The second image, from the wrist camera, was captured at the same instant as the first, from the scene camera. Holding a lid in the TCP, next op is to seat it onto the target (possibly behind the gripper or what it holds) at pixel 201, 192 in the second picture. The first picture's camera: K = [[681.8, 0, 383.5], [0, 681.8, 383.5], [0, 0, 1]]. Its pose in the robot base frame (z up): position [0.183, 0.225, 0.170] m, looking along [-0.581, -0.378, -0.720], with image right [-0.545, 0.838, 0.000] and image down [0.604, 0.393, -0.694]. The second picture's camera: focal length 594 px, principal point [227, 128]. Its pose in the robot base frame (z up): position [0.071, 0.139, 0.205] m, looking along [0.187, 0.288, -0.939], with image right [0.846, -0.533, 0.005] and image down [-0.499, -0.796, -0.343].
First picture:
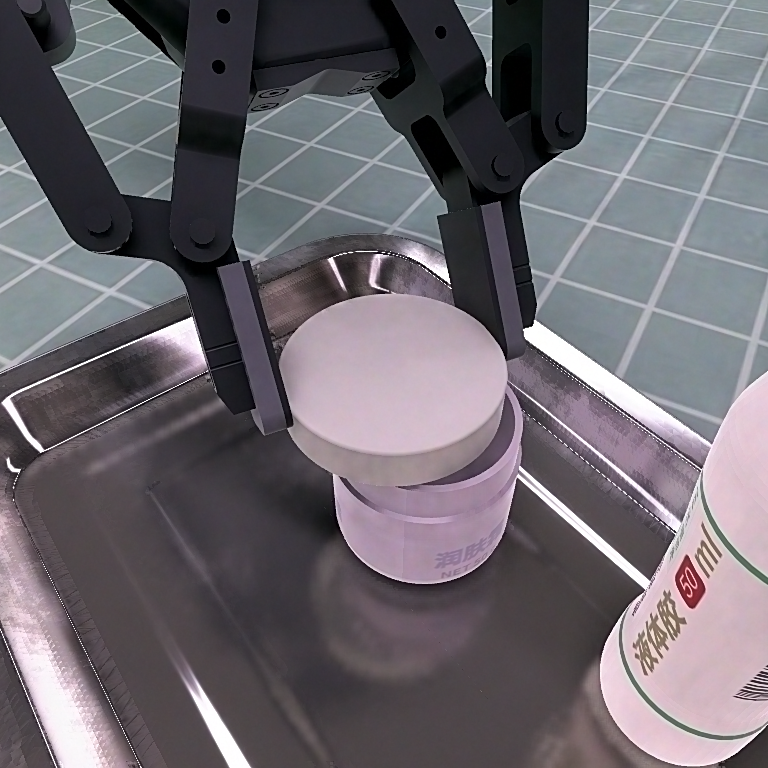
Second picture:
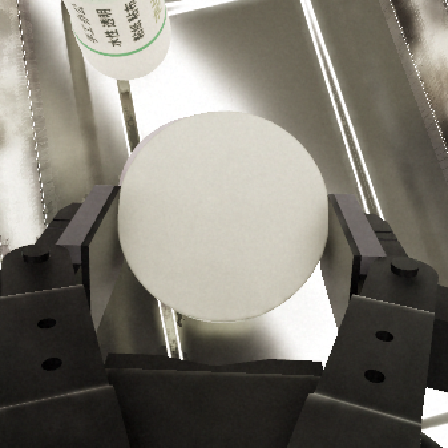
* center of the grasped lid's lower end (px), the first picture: [392, 397]
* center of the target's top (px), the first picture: [427, 413]
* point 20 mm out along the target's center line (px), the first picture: [431, 353]
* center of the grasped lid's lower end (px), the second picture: [223, 218]
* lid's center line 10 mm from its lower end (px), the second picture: [223, 210]
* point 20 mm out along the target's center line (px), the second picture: [198, 172]
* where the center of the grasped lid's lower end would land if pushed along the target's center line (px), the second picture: [223, 219]
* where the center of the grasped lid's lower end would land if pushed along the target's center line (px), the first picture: [392, 401]

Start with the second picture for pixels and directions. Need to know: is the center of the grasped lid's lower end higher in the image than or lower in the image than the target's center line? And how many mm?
lower, 7.3 mm

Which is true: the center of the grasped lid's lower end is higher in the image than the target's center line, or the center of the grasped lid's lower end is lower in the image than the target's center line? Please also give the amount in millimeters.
lower, 7.3 mm

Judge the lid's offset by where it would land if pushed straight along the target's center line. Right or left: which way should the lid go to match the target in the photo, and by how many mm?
Left, 6.0 mm

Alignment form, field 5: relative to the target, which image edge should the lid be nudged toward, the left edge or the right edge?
Left edge

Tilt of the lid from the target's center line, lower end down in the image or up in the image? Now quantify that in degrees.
up, 1°
